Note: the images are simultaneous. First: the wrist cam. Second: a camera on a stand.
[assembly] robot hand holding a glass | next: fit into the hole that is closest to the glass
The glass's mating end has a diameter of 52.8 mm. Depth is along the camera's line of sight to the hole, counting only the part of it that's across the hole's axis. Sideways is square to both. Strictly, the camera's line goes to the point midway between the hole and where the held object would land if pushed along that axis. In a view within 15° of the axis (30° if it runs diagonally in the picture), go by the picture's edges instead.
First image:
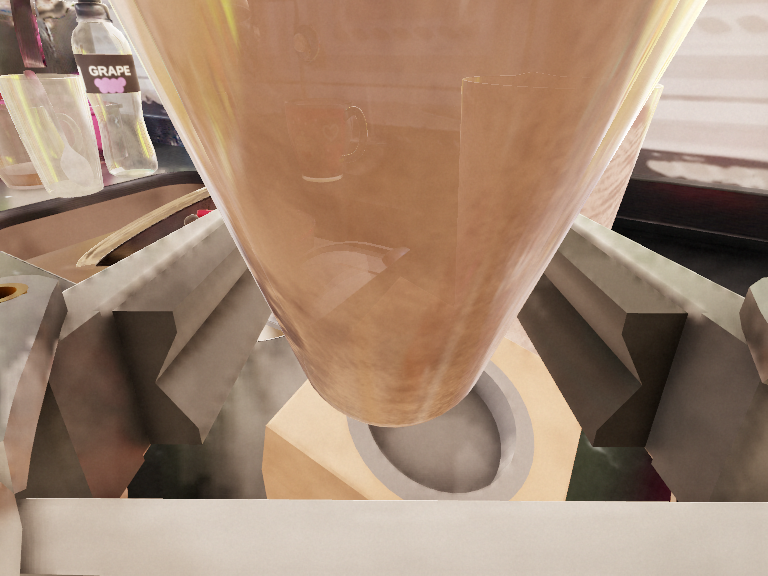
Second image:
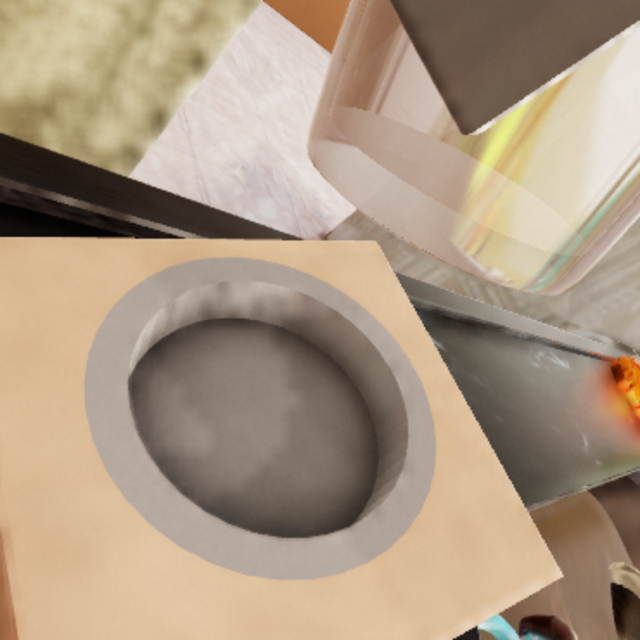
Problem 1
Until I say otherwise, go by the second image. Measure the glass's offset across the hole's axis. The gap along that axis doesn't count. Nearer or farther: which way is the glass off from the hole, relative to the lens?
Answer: Farther

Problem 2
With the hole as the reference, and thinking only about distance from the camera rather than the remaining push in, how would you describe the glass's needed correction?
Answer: Closer to the camera

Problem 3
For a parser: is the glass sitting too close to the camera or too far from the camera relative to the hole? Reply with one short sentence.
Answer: It is too far from the camera.

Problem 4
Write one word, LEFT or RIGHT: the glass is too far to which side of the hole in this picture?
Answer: RIGHT

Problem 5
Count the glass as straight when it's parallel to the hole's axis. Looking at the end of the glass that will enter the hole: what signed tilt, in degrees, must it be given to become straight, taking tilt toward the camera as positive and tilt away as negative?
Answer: -14.5°
